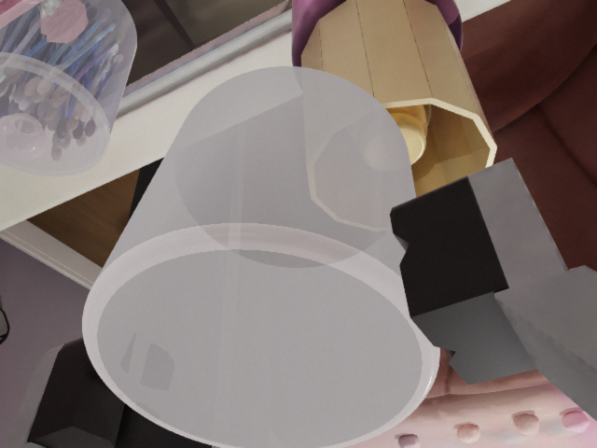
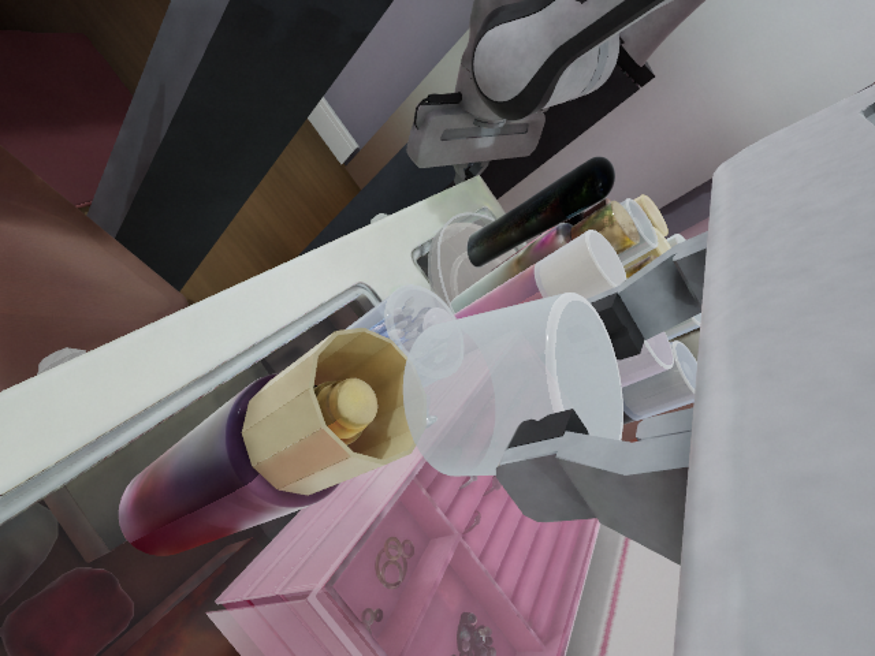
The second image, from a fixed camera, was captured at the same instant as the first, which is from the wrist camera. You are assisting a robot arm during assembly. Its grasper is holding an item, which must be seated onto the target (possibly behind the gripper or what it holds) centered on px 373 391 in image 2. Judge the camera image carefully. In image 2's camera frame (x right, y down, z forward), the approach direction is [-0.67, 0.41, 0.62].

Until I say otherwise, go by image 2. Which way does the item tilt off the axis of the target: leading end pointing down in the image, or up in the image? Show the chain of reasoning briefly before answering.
Leading end at [454, 397]
30 mm back along its center line: [537, 386]
If it were straight, that would be at [526, 363]
The difference has a component of 26.3 px down in the image
At about 3.54 px/mm, that's 26.3 / 3.54 = 7.4 mm
Its rear end leans asin(7.4 / 30) = 14° that way, so its leading end points up in the image
=> Up
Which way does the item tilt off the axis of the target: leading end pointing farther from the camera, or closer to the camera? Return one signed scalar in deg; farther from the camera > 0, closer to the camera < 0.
-2
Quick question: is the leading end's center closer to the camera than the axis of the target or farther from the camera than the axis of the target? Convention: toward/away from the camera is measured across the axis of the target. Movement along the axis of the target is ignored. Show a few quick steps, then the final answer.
Image 2: leading end at [454, 397], target at [373, 391]
Image 1: leading end at [291, 181], target at [399, 174]
Let g be the gap along the axis, d the offset away from image 2's camera, and s the offset downward in image 2
s ≈ 12.9 mm
In image 2 it looks 21.6 mm out along the axis: 0.66 g + 0.75 d - 0.05 s = 21.6
In image 1 it looks -21.7 mm across the axis (right is positive): -1.0 d + 0.06 s = -21.7
Solving: g = 8.2 mm, d = 22.5 mm
=> Farther
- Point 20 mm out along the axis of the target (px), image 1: [413, 245]
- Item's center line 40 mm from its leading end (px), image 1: [268, 334]
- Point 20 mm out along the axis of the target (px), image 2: [416, 367]
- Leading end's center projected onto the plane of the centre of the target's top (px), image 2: [437, 405]
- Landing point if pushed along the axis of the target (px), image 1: [290, 153]
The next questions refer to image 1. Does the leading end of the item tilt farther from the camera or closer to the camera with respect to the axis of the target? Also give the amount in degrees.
Farther, 14 deg
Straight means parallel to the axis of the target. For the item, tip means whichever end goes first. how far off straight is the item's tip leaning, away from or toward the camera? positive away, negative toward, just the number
+14°
